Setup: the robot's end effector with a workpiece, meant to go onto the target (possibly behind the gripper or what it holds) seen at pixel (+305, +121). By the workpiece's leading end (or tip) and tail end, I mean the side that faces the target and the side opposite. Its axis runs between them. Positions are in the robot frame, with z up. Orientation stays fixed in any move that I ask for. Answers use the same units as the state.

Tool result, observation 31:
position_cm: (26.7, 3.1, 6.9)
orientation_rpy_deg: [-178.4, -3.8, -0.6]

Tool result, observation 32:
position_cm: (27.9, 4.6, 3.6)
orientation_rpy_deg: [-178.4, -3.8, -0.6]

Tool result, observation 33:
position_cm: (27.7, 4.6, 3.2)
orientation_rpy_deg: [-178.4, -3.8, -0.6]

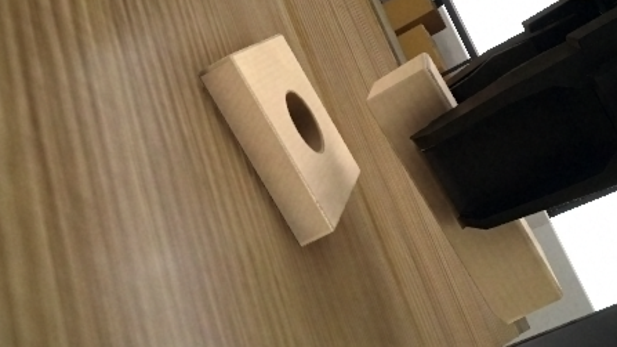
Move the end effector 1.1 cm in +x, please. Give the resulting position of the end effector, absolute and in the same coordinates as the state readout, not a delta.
(28.8, 4.6, 3.2)
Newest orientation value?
[-178.4, -3.8, -0.6]
